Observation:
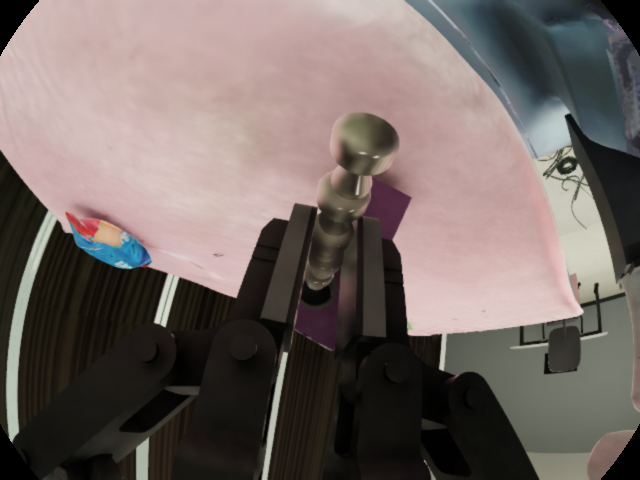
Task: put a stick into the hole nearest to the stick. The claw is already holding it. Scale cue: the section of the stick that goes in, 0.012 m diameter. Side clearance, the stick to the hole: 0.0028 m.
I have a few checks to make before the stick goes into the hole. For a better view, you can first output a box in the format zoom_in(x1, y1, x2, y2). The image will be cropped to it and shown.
zoom_in(260, 230, 360, 330)
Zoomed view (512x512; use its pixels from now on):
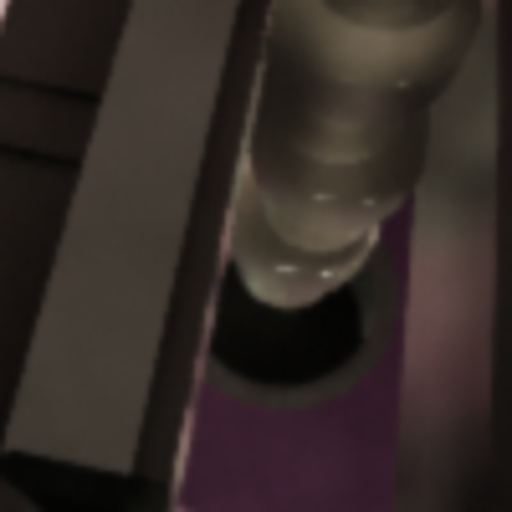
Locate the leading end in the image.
(285, 265)
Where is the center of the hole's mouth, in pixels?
(282, 294)
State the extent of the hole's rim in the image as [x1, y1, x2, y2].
[189, 205, 375, 386]
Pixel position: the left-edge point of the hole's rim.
(188, 292)
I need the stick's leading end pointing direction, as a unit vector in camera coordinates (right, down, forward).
[-0.11, 0.44, 0.89]
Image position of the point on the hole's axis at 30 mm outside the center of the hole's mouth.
(294, 200)
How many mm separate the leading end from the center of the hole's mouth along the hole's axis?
Unclear from nearly end-on: probably 6 to 20 mm. A look from the side would settle it.
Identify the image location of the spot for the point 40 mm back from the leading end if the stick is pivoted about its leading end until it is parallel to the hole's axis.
(306, 93)
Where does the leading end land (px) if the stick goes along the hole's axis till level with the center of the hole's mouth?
(282, 292)
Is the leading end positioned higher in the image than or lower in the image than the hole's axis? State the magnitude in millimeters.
higher, 0.2 mm
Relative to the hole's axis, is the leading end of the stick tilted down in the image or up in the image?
down
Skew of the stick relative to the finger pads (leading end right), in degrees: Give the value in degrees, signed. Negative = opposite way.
0
